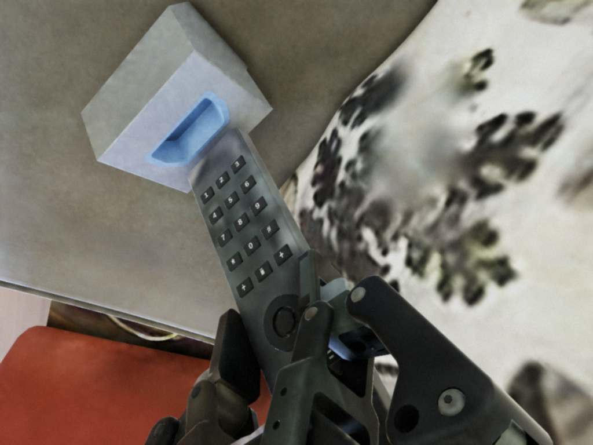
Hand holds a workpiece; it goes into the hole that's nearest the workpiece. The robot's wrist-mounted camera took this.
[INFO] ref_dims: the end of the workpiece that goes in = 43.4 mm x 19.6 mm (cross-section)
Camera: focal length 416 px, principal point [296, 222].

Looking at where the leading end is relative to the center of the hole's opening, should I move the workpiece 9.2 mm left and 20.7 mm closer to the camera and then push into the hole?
Not yet. Tilt the workpiece's tail end 2.1 deg right and 4.9 deg farther from the camera, pivoting on its leading end. Then make that move, and guide it straight in.
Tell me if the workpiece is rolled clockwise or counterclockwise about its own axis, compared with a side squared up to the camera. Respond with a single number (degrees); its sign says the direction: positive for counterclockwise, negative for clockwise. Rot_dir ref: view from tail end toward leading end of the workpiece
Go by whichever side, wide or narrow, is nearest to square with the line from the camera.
+28.0
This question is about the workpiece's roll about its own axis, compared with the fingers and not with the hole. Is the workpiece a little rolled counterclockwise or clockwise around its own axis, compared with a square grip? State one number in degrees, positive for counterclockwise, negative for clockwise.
+1.3
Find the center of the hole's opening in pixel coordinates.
[191, 135]
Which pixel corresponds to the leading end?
[221, 157]
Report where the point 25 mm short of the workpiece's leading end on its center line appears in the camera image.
[235, 186]
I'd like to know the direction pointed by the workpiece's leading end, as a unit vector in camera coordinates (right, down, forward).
[-0.41, -0.73, 0.54]
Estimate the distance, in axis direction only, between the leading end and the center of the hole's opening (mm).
6.0
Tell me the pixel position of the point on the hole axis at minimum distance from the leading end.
[195, 142]
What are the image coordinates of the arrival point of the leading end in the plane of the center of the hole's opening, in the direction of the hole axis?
[218, 150]
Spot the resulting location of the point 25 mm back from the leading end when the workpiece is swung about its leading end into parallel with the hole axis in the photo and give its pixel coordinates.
[238, 188]
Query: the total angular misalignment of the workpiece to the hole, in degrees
5.3
